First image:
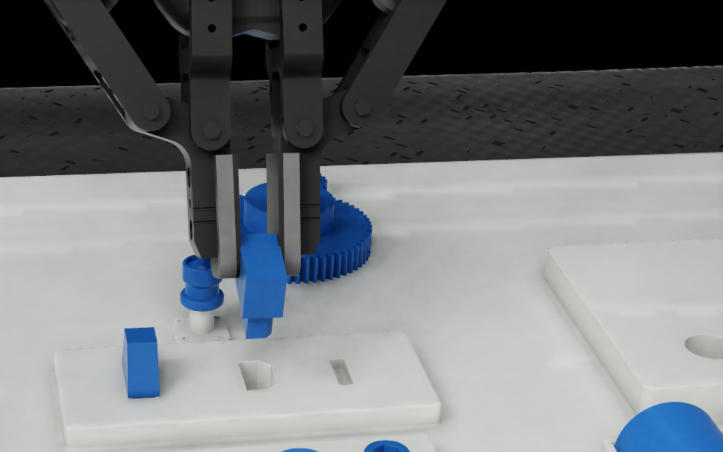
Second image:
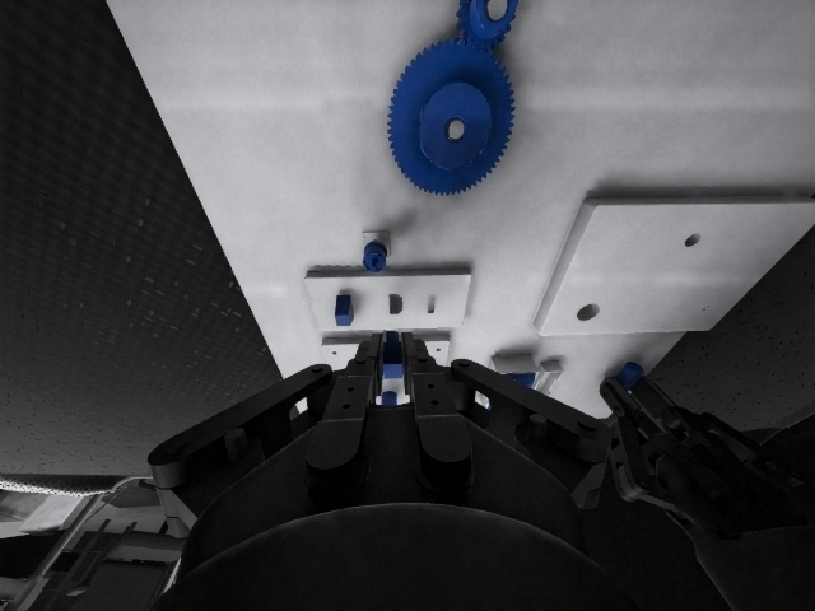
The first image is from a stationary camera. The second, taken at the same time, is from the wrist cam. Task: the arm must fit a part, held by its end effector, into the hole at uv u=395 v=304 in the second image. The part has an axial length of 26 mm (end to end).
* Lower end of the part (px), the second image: (392, 337)
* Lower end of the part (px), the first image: (255, 320)
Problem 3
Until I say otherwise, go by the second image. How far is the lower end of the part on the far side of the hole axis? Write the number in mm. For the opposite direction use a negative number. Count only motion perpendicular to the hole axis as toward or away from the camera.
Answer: 9.7
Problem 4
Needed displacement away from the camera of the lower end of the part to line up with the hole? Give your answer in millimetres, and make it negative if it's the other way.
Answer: -9.7
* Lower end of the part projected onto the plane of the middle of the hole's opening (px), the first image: (253, 390)
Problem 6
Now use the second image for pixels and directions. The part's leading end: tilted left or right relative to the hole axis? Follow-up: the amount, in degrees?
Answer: 1 degree left
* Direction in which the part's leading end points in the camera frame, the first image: [-0.11, 0.79, 0.60]
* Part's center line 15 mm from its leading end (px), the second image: (392, 356)
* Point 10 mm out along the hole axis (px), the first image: (258, 347)
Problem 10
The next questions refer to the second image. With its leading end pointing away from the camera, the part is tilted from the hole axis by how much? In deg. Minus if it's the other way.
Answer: -13
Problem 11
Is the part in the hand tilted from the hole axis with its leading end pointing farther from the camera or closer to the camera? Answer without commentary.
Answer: Closer
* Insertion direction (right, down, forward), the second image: [-0.05, -0.60, 0.80]
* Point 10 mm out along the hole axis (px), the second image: (396, 313)
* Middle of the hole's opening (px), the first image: (257, 375)
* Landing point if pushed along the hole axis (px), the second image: (392, 314)
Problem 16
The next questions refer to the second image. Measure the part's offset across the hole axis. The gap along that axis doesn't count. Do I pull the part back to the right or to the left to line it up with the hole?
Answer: right
